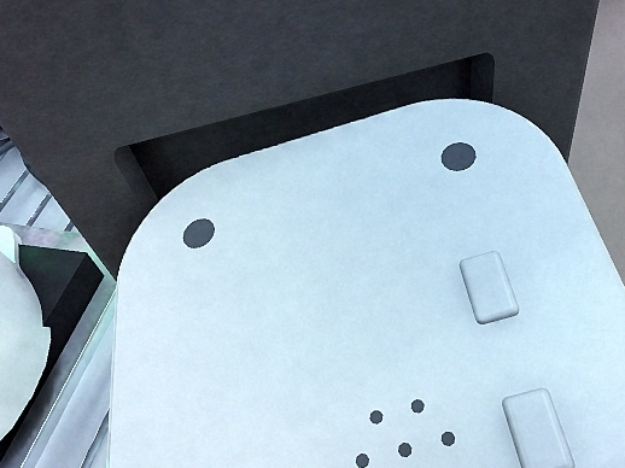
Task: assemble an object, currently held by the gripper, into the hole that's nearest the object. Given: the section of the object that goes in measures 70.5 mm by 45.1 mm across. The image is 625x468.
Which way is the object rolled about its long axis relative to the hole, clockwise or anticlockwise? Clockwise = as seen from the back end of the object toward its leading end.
Anticlockwise

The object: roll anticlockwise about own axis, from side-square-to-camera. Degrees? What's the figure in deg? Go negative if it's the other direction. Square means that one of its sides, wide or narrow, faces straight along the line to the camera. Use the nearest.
8

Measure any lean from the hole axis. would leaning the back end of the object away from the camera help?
no

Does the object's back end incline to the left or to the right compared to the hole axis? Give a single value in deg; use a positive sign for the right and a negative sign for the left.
-6

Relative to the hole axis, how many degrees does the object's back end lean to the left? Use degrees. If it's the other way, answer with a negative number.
6

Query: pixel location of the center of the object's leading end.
[347, 197]

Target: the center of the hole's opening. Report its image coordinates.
[327, 184]

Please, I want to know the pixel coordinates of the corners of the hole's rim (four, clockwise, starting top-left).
[108, 150], [495, 50], [486, 209], [192, 293]

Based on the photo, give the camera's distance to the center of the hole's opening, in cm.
13.2 cm

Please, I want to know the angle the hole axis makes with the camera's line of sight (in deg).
47°

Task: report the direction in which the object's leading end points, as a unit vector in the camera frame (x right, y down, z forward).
[-0.19, -0.80, 0.57]

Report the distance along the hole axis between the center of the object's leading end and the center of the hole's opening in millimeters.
4.8 mm

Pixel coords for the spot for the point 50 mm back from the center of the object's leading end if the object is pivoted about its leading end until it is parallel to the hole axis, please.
[425, 429]

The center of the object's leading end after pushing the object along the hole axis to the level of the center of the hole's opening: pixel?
[341, 180]
